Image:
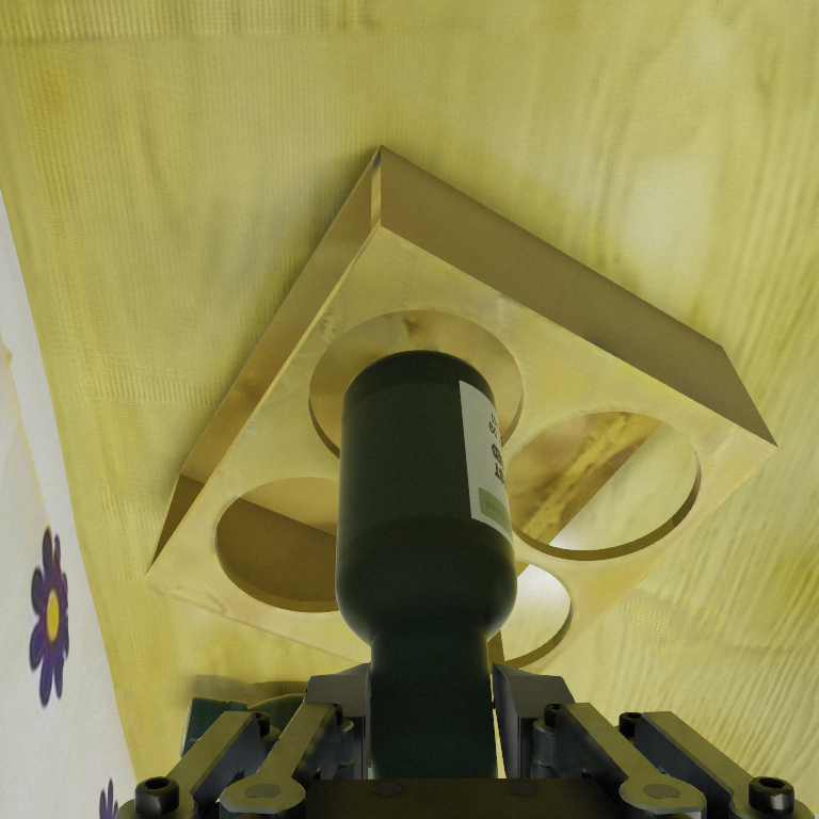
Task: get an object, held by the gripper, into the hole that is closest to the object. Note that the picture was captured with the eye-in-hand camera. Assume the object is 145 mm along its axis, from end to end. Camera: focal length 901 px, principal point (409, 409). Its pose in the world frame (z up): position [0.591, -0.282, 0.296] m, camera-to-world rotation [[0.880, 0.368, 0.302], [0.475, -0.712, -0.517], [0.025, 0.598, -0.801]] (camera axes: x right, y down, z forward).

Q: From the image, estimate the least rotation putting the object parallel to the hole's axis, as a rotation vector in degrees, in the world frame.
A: [-8, -4, 0]

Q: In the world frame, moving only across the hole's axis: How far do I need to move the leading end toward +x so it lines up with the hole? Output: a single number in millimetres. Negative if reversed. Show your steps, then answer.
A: Move to the right ≈ -0.6 mm, along [0.86, 0.52, 0.00]
Move away from the viewer ≈ 7.3 mm, along [0.52, -0.86, 0.00]
x: -0.6 × 0.86 + 7.3 × 0.52 = 3.3 mm
So: 3.3

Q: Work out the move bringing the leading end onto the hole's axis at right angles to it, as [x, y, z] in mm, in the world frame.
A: [3.2, -6.6, 0.0]

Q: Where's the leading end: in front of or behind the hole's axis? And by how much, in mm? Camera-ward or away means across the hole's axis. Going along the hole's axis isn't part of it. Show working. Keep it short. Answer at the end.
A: Leading end at (418, 398), hole at (416, 403)
Gap along the axis ≈ 7.4 mm
Pushed straight in, it lands at (417, 384)
Its miss has a component of 18.6 px toward the viewer
Scale that way ≈ 2.55 px/mm
Offset = 18.6 / 2.55 = 7.3 mm
So: In front, 7.3 mm

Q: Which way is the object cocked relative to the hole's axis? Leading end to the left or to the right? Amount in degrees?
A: 0°

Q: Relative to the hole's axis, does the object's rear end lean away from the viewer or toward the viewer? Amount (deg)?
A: Away, 9°

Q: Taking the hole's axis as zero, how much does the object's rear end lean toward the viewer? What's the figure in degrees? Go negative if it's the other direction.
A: -9
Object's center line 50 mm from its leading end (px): (423, 529)
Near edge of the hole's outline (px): (411, 309)
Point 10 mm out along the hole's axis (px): (417, 422)
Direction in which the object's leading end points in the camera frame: [-0.02, -0.72, 0.69]
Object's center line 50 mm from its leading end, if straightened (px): (424, 509)
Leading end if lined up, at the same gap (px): (417, 416)
